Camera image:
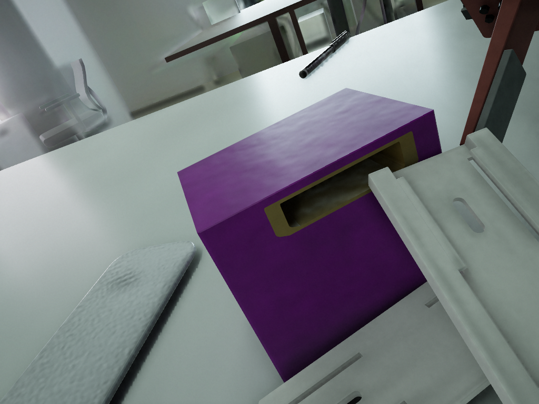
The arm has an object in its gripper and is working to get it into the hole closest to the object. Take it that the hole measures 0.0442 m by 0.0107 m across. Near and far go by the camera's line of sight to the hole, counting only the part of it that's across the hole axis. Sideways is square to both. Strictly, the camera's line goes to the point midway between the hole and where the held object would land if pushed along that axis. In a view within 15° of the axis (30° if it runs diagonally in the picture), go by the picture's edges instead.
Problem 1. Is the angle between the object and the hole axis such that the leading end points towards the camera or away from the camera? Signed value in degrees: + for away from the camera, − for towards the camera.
-17
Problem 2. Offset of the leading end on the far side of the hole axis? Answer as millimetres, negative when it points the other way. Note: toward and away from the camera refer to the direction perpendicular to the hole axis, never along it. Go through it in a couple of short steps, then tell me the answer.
Leading end at (426, 156), hole at (345, 186)
Gap along the axis ≈ 4.7 mm
Pushed straight in, it lands at (417, 153)
Its miss has a component of 44.9 px away from the camera
Scale that way ≈ 2.46 px/mm
Offset = 44.9 / 2.46 = 18.3 mm
=> 18.3
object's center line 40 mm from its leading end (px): (506, 260)
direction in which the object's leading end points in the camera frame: [-0.31, -0.75, 0.58]
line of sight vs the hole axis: 35 deg
